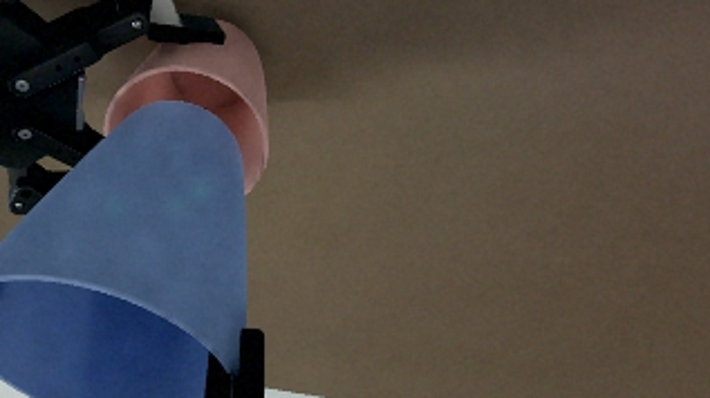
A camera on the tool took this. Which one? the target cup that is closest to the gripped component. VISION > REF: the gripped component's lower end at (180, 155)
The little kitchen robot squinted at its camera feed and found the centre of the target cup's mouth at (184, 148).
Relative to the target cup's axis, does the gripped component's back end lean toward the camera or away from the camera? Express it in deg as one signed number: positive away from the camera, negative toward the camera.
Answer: +2

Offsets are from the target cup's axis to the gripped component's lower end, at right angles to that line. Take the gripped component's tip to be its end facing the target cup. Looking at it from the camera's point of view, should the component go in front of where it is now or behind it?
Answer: behind
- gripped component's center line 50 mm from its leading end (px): (149, 232)
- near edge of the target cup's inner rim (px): (209, 76)
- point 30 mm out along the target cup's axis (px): (171, 185)
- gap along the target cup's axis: 14 mm
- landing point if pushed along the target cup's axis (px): (185, 139)
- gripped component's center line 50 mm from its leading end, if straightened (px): (154, 231)
